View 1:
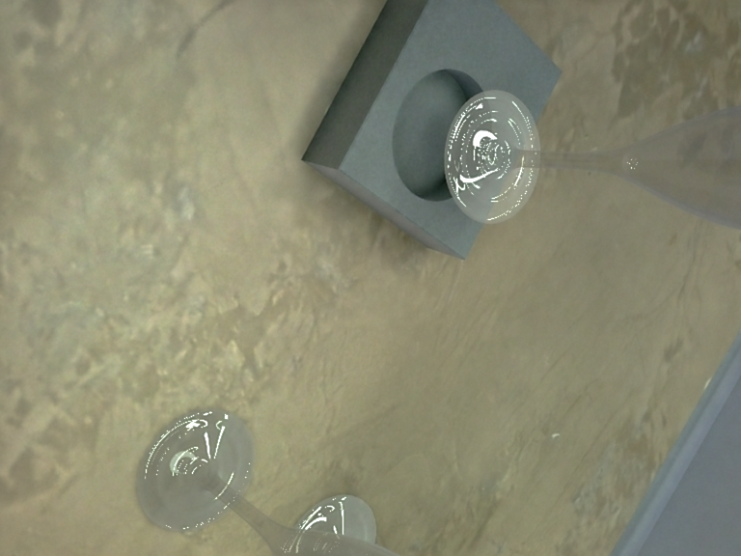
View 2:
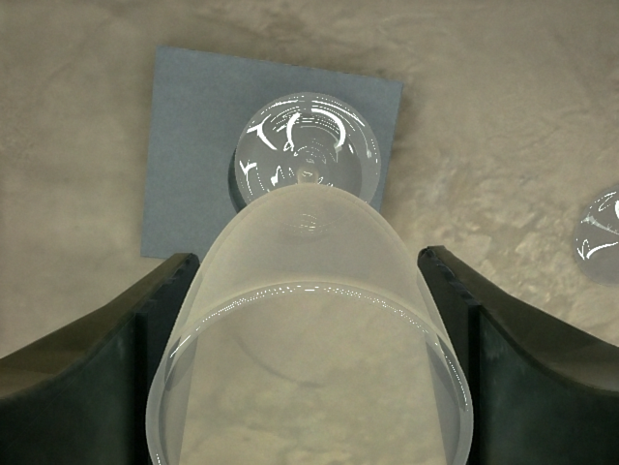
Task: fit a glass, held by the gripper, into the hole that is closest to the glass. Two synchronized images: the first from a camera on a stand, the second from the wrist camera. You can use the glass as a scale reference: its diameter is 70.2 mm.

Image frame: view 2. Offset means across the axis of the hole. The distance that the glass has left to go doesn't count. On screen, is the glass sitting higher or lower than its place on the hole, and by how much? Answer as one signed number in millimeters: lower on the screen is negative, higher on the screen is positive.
+12.8 mm
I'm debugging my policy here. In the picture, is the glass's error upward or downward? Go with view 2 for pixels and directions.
Upward
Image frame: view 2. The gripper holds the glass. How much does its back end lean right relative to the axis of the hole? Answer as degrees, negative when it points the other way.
-7
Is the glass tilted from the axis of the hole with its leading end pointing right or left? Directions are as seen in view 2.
Right
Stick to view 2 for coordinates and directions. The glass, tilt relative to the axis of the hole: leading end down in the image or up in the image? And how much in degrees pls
Up, 1°
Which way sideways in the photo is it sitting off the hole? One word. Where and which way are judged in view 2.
right
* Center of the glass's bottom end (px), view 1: [491, 157]
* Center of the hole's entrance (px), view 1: [443, 136]
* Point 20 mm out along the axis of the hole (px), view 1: [468, 141]
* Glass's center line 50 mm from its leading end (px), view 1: [564, 159]
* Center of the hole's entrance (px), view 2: [295, 180]
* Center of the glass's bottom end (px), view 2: [307, 166]
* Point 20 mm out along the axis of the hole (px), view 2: [299, 188]
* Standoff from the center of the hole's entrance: 26.9 mm
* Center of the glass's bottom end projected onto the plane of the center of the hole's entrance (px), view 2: [301, 156]
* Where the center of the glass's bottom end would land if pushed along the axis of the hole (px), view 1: [457, 150]
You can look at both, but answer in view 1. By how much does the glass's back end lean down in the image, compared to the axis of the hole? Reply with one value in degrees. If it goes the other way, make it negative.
-7
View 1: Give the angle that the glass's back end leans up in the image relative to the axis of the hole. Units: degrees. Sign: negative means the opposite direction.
+7
